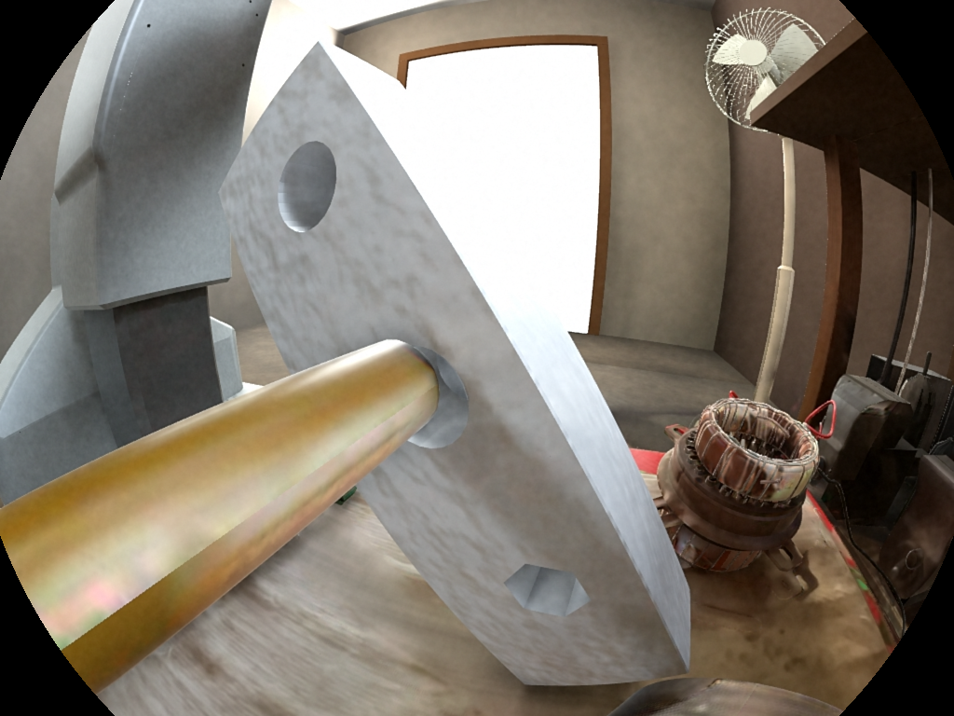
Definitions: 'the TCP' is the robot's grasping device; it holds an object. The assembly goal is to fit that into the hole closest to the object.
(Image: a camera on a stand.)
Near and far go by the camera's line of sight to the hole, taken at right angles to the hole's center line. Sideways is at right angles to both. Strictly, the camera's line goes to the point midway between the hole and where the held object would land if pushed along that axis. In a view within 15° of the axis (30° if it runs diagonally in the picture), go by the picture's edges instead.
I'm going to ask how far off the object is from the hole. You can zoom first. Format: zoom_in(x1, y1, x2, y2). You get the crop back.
zoom_in(130, 160, 620, 650)
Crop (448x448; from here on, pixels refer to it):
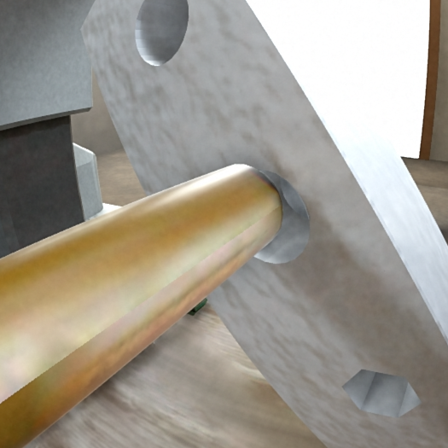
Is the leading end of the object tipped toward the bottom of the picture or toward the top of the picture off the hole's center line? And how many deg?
0°
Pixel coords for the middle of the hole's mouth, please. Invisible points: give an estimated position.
(263, 218)
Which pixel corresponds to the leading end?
(252, 202)
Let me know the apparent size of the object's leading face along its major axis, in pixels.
77
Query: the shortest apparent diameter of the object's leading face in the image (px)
58
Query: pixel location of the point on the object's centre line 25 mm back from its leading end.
(179, 243)
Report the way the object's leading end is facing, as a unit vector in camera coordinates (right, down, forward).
[0.40, -0.27, 0.88]
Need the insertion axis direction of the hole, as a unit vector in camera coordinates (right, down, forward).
[0.40, -0.26, 0.88]
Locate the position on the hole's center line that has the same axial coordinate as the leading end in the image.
(258, 221)
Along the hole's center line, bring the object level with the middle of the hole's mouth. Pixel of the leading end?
(257, 199)
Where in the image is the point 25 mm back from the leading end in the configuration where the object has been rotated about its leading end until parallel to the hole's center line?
(179, 242)
